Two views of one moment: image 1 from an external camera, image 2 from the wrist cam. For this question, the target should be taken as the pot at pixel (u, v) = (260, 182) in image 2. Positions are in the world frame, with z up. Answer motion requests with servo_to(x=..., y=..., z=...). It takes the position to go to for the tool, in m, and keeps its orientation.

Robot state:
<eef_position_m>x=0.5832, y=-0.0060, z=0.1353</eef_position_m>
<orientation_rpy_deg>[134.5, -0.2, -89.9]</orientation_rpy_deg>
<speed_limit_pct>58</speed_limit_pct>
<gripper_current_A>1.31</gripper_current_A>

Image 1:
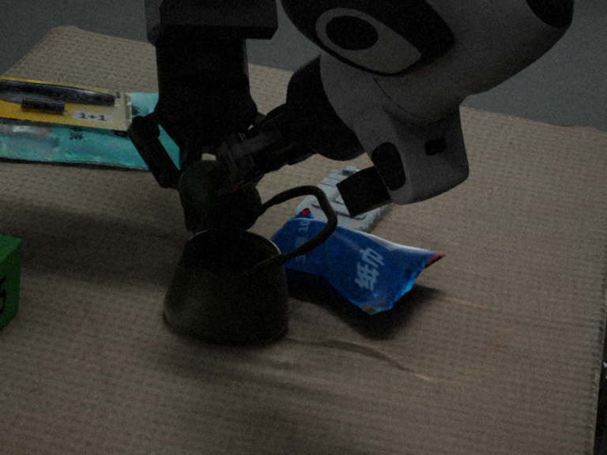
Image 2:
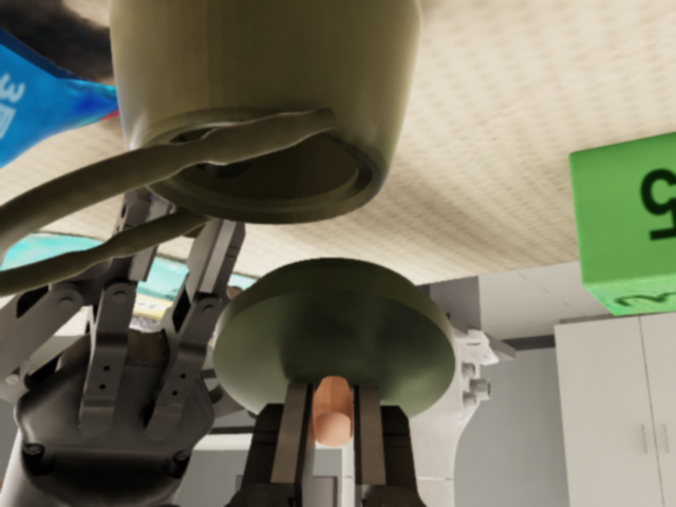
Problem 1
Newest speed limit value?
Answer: 58%

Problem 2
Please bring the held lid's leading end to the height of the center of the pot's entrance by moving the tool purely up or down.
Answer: servo_to(x=0.5832, y=-0.0060, z=0.0921)
